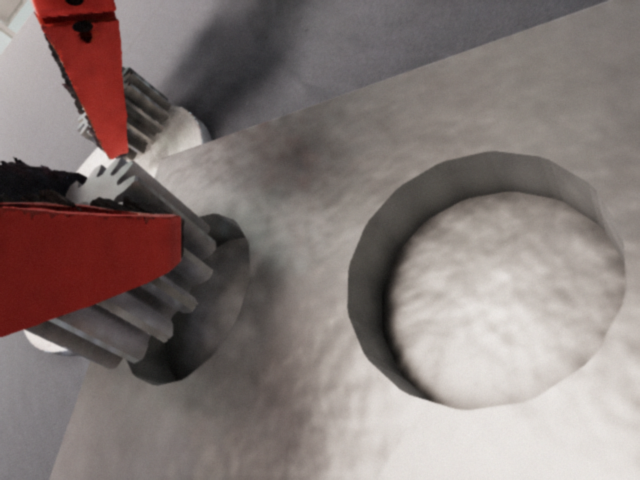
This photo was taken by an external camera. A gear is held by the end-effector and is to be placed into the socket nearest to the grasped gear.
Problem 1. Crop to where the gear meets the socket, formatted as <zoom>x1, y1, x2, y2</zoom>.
<zoom>0, 110, 370, 480</zoom>
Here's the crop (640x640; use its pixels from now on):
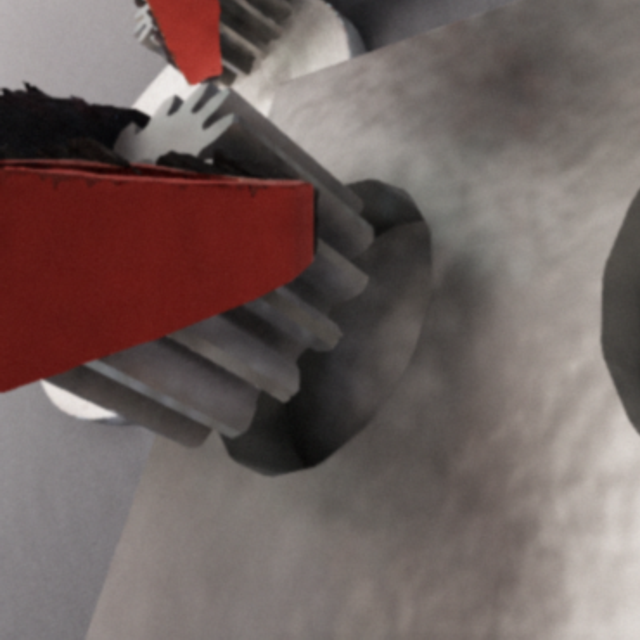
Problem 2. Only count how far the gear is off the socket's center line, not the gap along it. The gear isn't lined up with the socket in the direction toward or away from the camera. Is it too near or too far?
Too far
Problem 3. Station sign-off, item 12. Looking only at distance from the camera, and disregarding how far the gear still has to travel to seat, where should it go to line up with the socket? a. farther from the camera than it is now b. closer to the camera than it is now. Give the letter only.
b
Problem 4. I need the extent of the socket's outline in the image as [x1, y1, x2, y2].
[211, 181, 432, 475]
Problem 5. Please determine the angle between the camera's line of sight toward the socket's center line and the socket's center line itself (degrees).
55
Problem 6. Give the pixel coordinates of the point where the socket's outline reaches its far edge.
(239, 285)
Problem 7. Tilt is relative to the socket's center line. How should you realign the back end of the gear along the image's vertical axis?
Tilt it down
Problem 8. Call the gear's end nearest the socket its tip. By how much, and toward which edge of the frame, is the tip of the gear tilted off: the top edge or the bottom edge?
9° toward the bottom edge
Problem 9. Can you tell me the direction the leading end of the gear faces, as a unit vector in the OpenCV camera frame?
[0.52, 0.56, 0.65]
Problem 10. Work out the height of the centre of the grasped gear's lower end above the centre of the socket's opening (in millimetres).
7.4
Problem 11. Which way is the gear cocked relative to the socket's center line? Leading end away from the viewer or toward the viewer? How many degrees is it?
3° toward
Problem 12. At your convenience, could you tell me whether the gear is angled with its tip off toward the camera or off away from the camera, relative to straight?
Toward
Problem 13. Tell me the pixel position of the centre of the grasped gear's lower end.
(262, 308)
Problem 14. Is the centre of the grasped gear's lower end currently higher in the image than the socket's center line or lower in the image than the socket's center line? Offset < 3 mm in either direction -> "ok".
ok
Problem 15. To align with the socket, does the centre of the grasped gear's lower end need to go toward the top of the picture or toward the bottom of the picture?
Up
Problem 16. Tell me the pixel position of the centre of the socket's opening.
(314, 316)
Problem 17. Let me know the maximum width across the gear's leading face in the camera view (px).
305
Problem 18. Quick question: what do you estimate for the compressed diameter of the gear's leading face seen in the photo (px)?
144
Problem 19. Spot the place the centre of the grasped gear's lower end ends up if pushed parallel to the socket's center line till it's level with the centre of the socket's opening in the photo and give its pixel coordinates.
(301, 325)
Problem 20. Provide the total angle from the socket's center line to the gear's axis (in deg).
9
